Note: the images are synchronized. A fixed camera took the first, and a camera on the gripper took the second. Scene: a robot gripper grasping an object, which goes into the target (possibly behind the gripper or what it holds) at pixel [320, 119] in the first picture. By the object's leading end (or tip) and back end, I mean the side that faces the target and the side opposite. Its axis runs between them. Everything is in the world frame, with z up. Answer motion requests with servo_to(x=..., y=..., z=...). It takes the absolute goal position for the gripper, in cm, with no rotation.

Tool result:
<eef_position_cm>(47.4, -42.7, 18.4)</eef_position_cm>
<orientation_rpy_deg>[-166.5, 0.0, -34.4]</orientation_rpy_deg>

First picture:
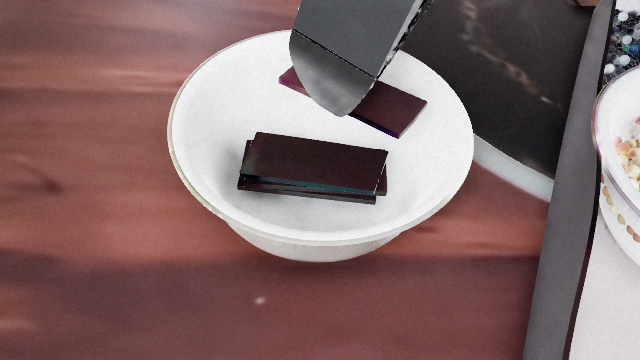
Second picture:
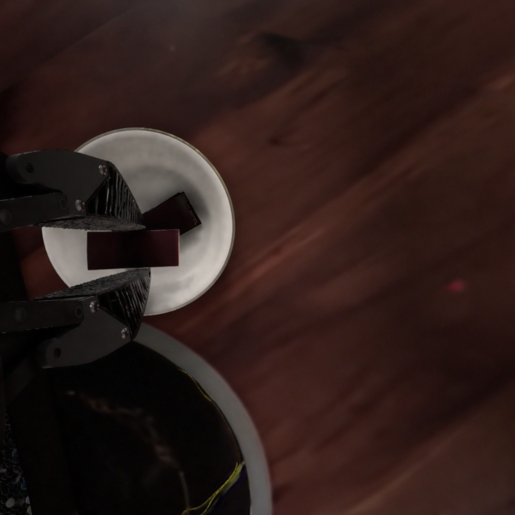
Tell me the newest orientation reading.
[-166.5, 0.0, -34.4]
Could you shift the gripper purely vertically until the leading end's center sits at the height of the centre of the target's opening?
servo_to(x=47.4, y=-42.7, z=18.1)
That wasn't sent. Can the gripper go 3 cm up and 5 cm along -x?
servo_to(x=42.4, y=-42.7, z=21.4)
